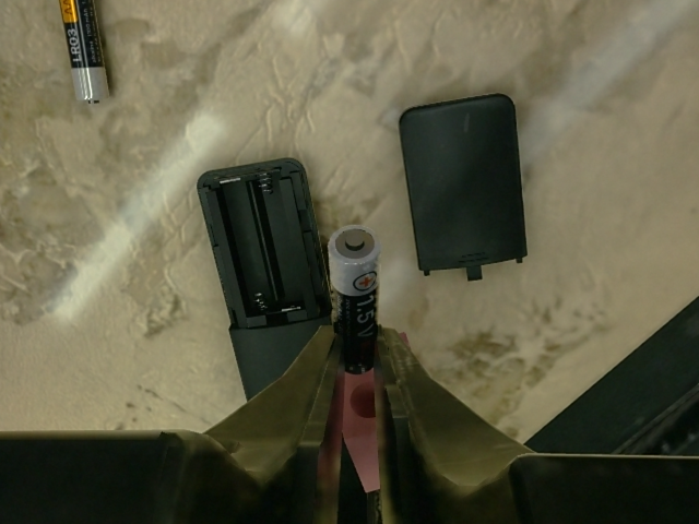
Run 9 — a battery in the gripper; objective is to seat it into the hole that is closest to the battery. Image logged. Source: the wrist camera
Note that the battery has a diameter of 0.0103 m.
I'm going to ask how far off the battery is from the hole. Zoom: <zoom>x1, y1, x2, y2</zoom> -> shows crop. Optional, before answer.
<zoom>270, 240, 470, 440</zoom>
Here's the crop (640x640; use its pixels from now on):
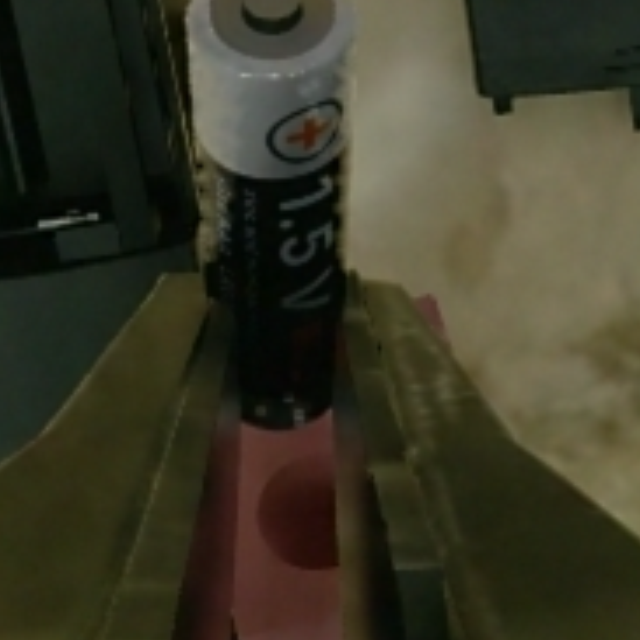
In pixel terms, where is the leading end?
[277, 375]
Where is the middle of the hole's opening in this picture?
[319, 510]
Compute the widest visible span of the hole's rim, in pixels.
128 px
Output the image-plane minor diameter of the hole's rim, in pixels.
115 px
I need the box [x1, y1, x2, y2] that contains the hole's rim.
[256, 453, 383, 569]
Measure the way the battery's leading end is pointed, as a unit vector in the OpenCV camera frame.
[0.02, 0.63, 0.78]
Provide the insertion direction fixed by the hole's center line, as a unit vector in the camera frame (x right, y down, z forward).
[0.16, 0.63, 0.76]
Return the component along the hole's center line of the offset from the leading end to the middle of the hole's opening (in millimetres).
23 mm
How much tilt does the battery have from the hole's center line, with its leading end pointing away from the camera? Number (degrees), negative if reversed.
3
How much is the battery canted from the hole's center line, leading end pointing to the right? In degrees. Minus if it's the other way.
-8
